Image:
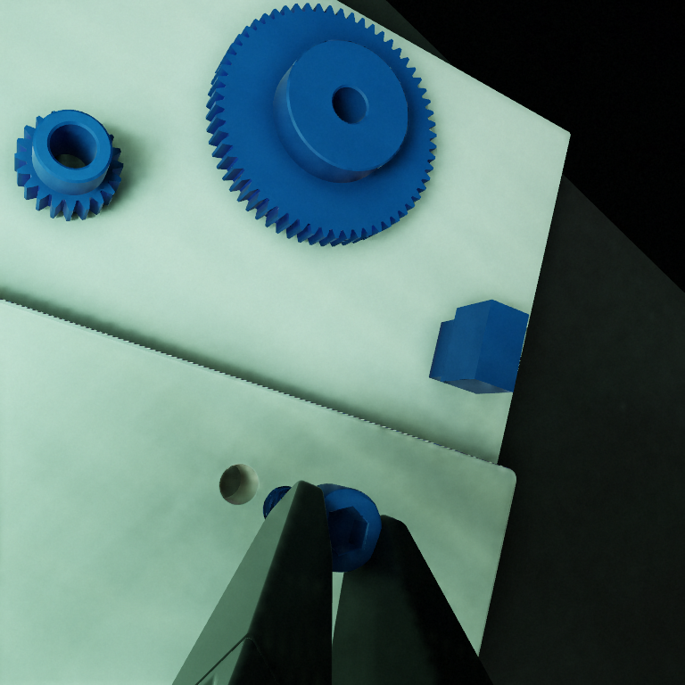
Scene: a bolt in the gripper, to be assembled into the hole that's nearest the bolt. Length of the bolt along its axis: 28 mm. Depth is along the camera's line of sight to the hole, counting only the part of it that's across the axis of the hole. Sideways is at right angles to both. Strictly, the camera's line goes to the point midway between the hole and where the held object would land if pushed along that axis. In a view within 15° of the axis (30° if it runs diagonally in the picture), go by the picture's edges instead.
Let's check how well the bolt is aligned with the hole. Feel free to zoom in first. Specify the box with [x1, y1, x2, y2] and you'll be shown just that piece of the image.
[170, 360, 390, 580]
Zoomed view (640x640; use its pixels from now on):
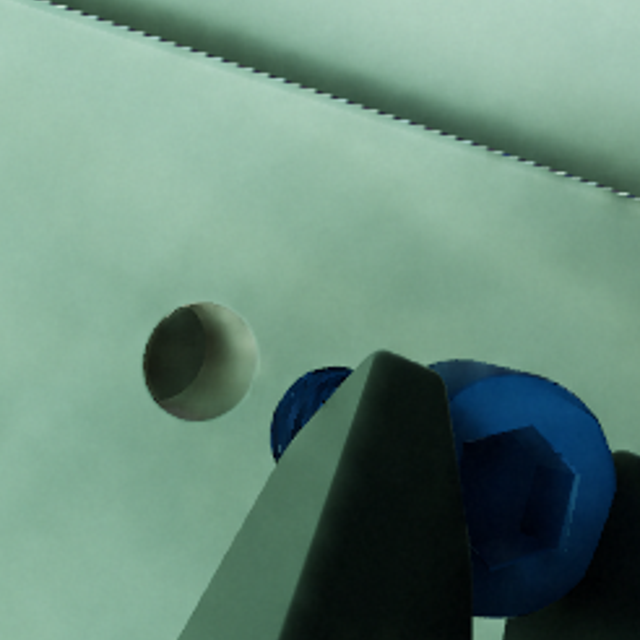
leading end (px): (326, 429)
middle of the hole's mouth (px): (201, 361)
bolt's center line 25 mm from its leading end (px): (486, 486)
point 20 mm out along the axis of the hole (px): (282, 386)
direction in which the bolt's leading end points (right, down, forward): [-0.42, 0.08, 0.91]
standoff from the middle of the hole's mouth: 31.8 mm
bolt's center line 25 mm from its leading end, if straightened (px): (483, 483)
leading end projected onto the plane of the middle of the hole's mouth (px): (190, 382)
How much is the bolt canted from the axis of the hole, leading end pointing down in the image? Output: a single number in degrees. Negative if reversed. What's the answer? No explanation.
0
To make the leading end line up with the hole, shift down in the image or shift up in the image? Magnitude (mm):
up, 1.7 mm
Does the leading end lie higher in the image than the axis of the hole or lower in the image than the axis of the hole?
lower
